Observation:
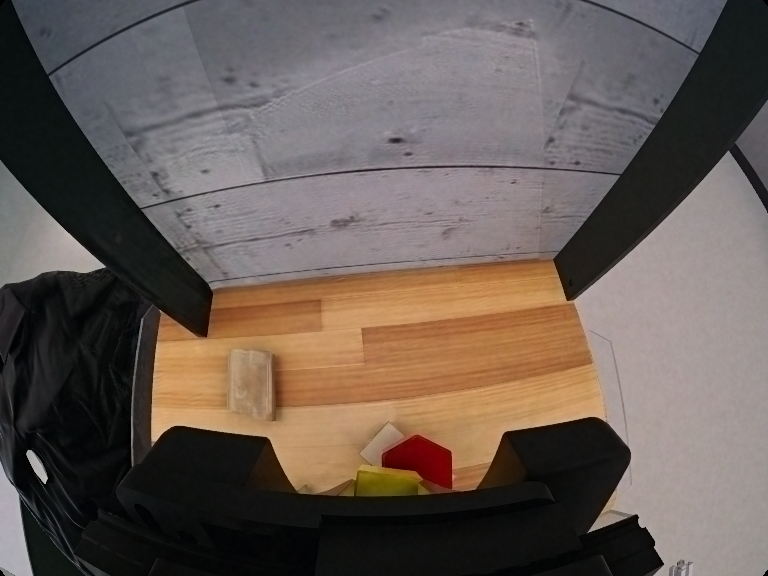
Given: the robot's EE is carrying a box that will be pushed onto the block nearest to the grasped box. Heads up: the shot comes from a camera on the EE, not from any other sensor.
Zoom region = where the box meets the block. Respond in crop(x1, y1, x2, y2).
crop(260, 336, 500, 576)
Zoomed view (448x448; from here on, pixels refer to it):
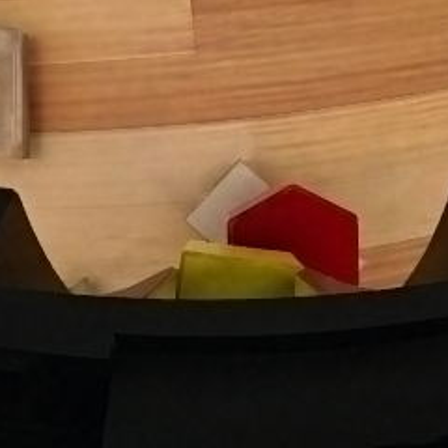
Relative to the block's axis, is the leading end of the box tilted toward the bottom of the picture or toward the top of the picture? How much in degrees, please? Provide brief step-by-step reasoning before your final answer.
Leading end at [233, 296]
10 mm back along its center line: [234, 302]
If it were straight, that would be at [234, 303]
The difference has a component of 0.3 px toward the top of the picture
At about 3.55 px/mm, that's 0.3 / 3.55 = 0.1 mm
Its back end leans asin(0.1 / 10) = 1° that way, so its leading end points toward the bottom of the picture
Answer: down, 1 deg
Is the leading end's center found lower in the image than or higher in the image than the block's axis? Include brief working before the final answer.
Leading end at [233, 296], block at [294, 255]
Gap along the axis ≈ 3.6 mm
Pushed straight on, it lands at [233, 293]
Its miss has a component of 37.2 px toward the bottom of the picture
Scale that way ≈ 3.33 px/mm
Offset = 37.2 / 3.33 = 11.2 mm
Answer: lower
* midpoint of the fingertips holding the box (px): [229, 279]
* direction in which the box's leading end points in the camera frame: [0.00, 0.43, 0.90]
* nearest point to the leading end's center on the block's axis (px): [295, 256]
